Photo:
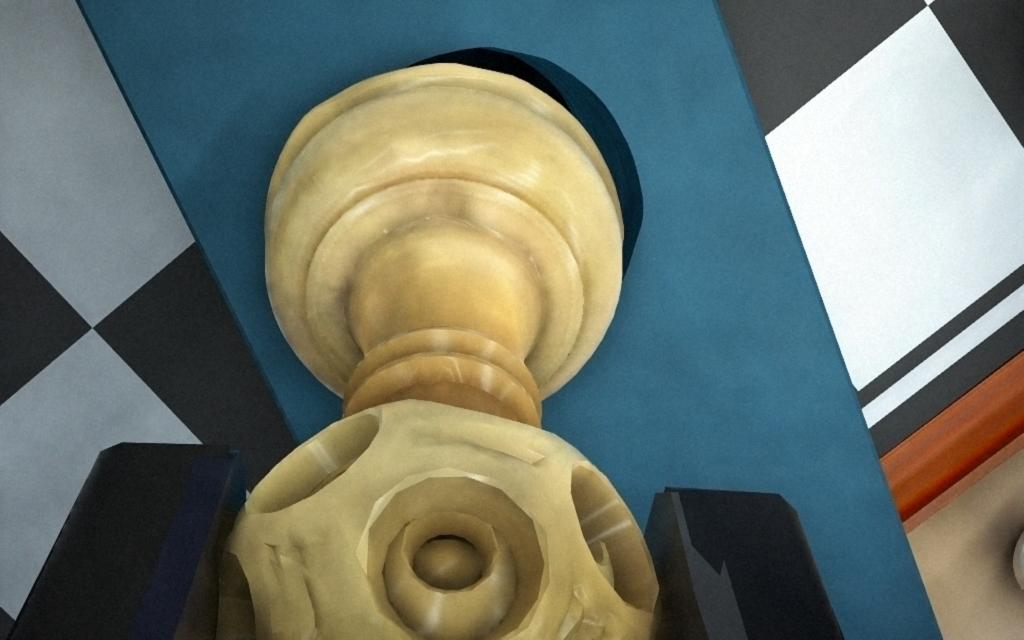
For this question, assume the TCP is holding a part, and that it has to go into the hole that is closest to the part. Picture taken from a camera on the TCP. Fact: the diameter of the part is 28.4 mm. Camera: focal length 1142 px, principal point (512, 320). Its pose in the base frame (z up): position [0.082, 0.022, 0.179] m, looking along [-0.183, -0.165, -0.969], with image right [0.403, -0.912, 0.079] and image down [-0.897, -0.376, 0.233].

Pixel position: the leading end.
(443, 231)
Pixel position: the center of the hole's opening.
(482, 213)
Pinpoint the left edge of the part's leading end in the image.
(263, 230)
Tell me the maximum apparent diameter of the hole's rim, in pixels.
324 px
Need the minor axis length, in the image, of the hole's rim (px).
316 px
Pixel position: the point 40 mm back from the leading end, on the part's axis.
(431, 583)
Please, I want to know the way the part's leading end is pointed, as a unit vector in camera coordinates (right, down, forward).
[-0.04, -0.51, 0.86]
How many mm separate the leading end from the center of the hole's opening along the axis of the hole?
Can't tell exactly from nearly end-on: roughly 9 to 20 mm. A side view would help.
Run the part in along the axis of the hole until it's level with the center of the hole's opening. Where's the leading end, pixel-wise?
(440, 209)
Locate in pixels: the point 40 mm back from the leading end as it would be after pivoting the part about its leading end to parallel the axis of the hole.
(460, 365)
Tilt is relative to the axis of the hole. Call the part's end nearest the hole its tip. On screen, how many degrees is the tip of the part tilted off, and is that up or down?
17.5°, up
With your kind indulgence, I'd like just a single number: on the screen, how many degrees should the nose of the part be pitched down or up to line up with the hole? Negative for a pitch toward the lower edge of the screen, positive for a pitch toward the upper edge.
-17.5°
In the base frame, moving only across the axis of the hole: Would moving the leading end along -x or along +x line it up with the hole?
+x
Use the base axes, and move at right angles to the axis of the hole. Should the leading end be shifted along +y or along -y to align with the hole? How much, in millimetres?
-y, 3.7 mm
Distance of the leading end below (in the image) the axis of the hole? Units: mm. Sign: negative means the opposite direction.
-0.4
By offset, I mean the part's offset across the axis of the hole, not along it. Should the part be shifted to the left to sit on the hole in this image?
No
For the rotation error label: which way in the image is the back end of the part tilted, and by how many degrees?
Left, 2.2°
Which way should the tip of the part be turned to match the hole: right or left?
Left
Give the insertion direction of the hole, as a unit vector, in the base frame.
[0.00, 0.00, -1.00]
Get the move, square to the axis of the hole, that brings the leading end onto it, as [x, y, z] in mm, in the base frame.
[1.2, -3.7, 0.0]
